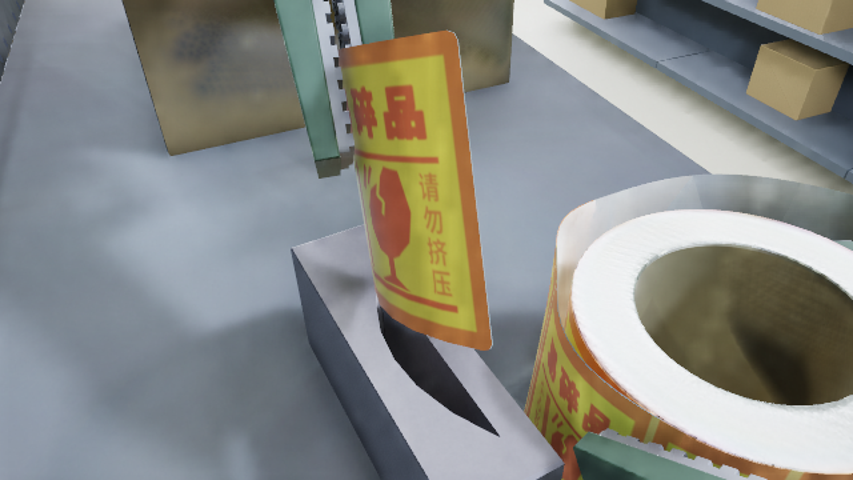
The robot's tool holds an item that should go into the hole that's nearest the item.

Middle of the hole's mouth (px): (413, 350)
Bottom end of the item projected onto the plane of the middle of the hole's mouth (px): (411, 352)
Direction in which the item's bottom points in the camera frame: [0.13, 0.95, 0.28]
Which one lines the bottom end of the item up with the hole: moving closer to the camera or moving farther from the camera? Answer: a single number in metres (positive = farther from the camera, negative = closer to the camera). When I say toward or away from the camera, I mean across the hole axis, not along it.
+0.0006
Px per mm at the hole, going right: 4.7
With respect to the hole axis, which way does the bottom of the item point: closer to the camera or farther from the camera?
Closer
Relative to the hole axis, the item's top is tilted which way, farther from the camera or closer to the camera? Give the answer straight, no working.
Farther
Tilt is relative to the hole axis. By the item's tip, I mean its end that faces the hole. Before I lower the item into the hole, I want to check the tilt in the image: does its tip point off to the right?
Yes
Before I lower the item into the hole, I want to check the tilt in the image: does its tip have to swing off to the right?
No
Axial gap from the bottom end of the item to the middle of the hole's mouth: 0.0120 m
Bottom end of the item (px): (409, 312)
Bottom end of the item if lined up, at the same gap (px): (411, 310)
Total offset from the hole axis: 0.0007 m
